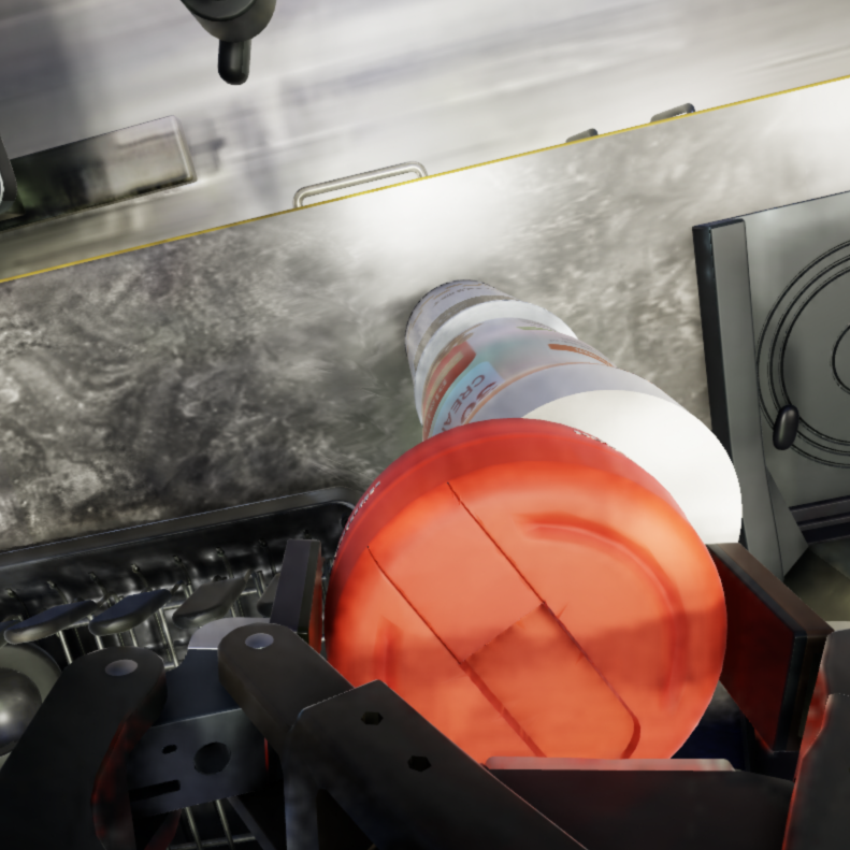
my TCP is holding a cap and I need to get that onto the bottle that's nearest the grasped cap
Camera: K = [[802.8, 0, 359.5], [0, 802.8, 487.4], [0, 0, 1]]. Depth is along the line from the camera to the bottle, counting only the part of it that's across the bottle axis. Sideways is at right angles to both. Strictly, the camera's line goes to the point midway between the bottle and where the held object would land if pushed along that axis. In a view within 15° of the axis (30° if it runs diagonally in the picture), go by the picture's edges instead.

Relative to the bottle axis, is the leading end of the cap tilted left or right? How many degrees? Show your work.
Leading end at (501, 590)
30 mm back along its center line: (529, 662)
If it were straight, that would be at (525, 660)
The difference has a component of 2.9 px right
At about 5.62 px/mm, that's 2.9 / 5.62 = 0.5 mm
Its rear end leans asin(0.5 / 30) = 1° that way, so its leading end points left
=> left, 1°
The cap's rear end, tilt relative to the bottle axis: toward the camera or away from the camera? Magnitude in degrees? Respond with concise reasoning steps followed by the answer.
If it were straight, the cap would be seen about 26° from end-on
It's seen about 27° from end-on
Its rear end leans 27 - 26 = 1° away from the camera, so its leading end points toward the camera
=> away, 1°
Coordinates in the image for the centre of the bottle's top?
(596, 534)
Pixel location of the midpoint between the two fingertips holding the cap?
(500, 567)
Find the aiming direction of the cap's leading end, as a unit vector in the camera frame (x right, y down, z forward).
[0.00, -0.31, 0.95]
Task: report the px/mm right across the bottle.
4.4
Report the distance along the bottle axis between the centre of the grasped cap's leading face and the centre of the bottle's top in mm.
17.9 mm
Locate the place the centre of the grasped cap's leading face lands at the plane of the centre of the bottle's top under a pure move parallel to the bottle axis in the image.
(490, 558)
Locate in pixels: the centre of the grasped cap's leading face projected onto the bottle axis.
(617, 564)
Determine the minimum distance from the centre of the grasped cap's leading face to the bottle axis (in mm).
24.9 mm
